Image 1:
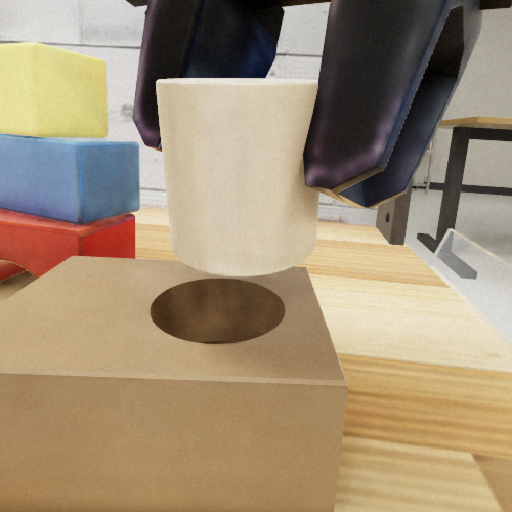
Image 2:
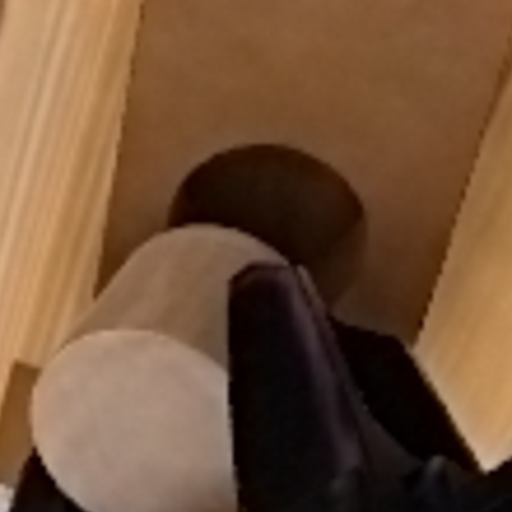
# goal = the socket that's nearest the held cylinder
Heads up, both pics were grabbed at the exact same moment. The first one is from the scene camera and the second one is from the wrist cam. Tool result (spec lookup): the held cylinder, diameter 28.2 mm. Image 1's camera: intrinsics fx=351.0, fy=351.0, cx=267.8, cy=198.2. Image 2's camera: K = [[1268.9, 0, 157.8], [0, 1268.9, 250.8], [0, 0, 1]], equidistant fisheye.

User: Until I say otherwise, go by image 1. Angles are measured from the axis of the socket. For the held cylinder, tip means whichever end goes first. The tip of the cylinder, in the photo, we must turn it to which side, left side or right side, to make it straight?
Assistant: left
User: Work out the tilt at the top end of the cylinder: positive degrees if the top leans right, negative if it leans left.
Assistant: -4°
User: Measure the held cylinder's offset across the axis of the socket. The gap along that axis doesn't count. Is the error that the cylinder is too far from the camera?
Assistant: No
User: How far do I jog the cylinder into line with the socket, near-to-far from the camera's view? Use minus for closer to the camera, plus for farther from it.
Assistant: +4.8 mm
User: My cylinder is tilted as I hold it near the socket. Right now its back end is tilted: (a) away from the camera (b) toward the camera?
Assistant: b
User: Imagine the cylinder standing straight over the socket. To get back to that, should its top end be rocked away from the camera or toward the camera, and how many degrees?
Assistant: Away from the camera, 9 degrees.
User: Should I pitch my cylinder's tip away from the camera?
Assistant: No.
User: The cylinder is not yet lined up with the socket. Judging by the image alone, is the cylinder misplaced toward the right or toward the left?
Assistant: Toward the right
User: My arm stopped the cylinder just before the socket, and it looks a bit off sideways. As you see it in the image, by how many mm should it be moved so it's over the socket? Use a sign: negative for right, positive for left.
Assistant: +4.6 mm
